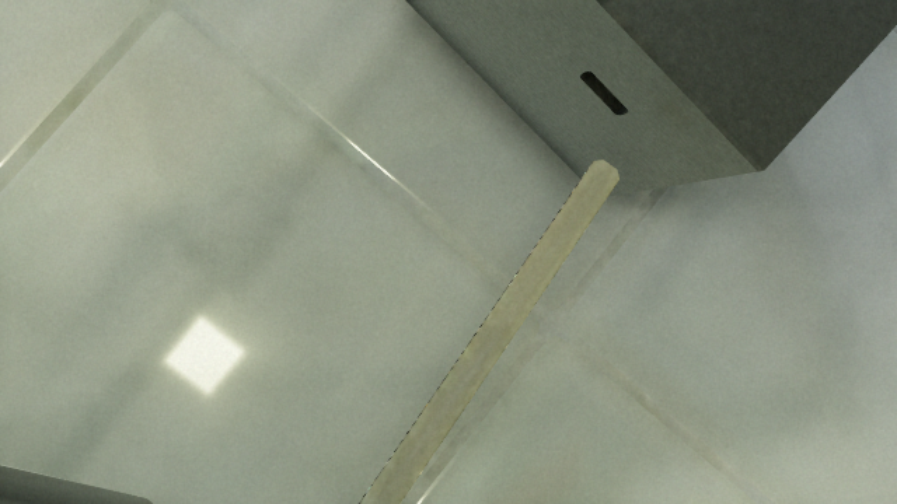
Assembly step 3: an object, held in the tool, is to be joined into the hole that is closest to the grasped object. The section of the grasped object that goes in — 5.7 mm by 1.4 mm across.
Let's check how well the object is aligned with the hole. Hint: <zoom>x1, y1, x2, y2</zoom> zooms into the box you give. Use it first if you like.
<zoom>430, 30, 730, 330</zoom>
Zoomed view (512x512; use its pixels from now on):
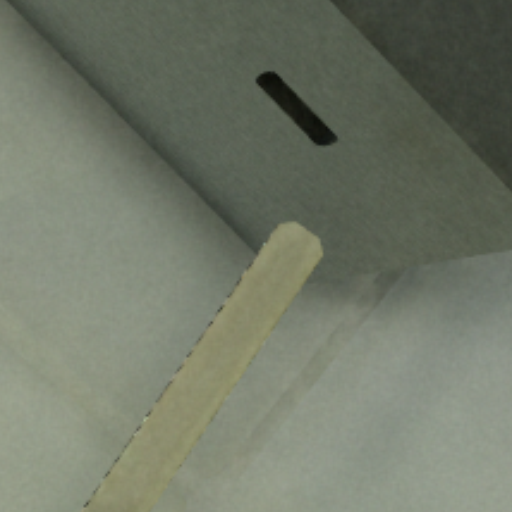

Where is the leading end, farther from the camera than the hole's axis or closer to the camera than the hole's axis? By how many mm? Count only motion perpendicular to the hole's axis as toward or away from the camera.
closer, 0.9 mm
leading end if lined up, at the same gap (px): [237, 171]
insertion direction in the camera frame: [0.69, -0.72, 0.12]

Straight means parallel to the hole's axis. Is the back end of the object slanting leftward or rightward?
It slants rightward.

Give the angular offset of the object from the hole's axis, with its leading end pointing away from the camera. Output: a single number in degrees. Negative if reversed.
1
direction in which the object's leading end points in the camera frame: [0.57, -0.81, 0.14]
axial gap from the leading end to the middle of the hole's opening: 9.1 mm
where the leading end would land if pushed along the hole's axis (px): [365, 168]
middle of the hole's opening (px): [296, 109]
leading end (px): [306, 231]
